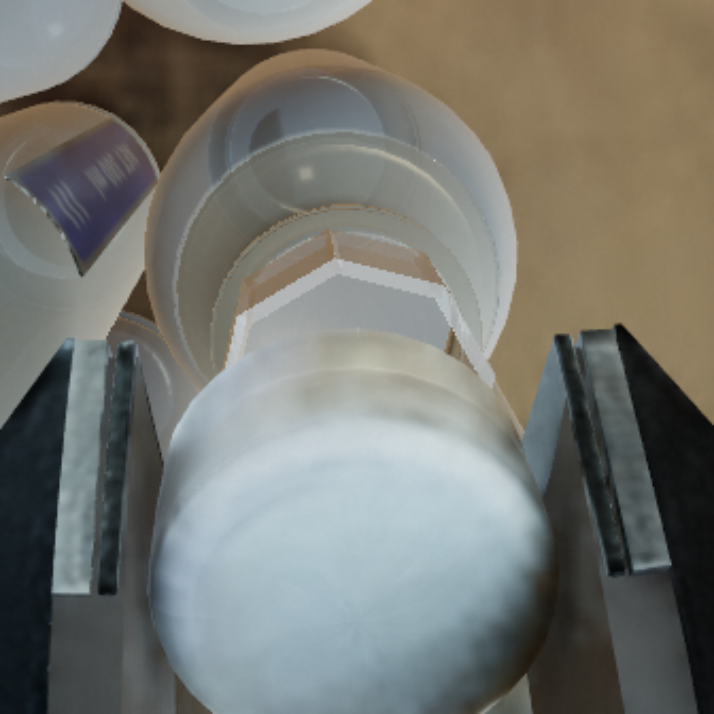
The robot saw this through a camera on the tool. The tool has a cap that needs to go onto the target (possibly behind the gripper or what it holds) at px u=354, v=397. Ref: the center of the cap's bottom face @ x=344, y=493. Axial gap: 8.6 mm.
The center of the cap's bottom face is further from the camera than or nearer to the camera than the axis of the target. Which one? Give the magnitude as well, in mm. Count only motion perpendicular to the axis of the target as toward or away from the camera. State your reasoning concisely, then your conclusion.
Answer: Leading end at x=344, y=493, target at x=354, y=397
Gap along the axis ≈ 8.6 mm
Pushed straight on, it lands at x=339, y=455
Its miss has a component of 55.0 px further from the camera
Scale that way ≈ 9.77 px/mm
Offset = 55.0 / 9.77 = 5.6 mm
Answer: 5.6 mm further
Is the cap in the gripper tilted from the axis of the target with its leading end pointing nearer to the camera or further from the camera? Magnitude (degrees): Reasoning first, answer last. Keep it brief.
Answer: Leading end at x=344, y=493
10 mm back along its center line: x=351, y=557
If it were straight, that would be at x=352, y=545
The difference has a component of 11.9 px further from the camera
At about 10.92 px/mm, that's 11.9 / 10.92 = 1.1 mm
Its back end leans asin(1.1 / 10) = 6° that way, so its leading end points nearer to the camera
Answer: 6° nearer
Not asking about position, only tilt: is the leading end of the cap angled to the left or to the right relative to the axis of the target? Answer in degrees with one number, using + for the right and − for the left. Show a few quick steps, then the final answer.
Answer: Leading end at x=344, y=493
10 mm back along its center line: x=351, y=557
If it were straight, that would be at x=352, y=545
The difference has a component of 2.9 px to the left
At about 12.4 px/mm, that's 2.9 / 12.4 = 0.2 mm
Its back end leans asin(0.2 / 10) = 1° that way, so its leading end points to the right
Answer: +1
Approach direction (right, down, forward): [-0.15, -0.36, 0.92]
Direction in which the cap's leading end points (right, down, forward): [-0.14, -0.47, 0.87]
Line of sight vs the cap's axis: 31°
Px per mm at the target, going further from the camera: 10.0
